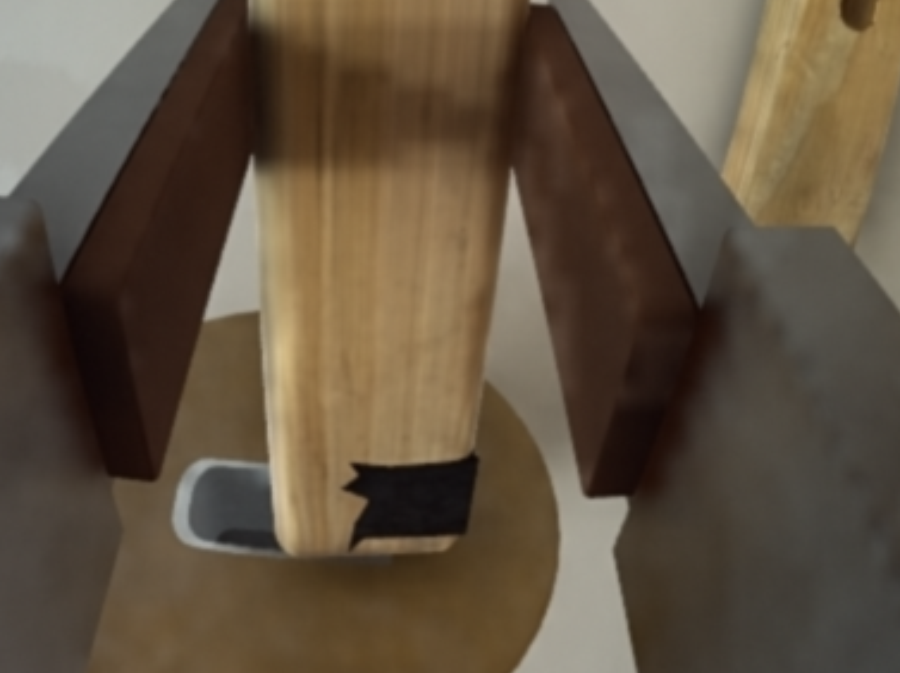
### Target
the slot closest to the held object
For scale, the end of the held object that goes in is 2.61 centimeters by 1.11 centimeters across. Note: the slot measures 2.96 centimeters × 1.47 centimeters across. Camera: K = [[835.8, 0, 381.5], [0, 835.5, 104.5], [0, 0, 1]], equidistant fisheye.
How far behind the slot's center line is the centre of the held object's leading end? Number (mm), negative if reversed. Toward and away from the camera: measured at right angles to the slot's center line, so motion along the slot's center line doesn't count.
-8.0
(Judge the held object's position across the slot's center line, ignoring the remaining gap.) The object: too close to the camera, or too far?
Too close
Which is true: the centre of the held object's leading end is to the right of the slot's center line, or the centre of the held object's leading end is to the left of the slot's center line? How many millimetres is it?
right, 12.1 mm
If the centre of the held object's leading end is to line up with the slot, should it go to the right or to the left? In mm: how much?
left, 12.1 mm
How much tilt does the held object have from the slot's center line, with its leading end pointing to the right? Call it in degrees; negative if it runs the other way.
-1
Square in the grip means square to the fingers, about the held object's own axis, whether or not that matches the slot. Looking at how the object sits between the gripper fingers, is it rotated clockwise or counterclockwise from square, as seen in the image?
Counterclockwise
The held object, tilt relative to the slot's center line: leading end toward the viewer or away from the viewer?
toward
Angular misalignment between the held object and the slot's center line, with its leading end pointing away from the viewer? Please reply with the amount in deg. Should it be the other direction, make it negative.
-11
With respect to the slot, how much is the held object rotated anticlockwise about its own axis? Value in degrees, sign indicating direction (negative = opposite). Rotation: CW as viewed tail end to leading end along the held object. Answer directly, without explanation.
7
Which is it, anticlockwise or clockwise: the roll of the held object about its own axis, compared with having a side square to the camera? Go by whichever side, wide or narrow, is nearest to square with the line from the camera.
anticlockwise
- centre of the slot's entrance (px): (284, 509)
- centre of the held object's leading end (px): (367, 530)
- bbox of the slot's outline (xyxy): [187, 466, 380, 556]
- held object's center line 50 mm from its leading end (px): (378, 245)
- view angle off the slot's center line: 28°
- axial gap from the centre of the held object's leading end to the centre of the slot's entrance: 7.4 mm
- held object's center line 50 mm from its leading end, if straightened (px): (377, 305)
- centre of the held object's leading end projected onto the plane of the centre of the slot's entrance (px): (366, 551)
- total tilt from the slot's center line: 11°
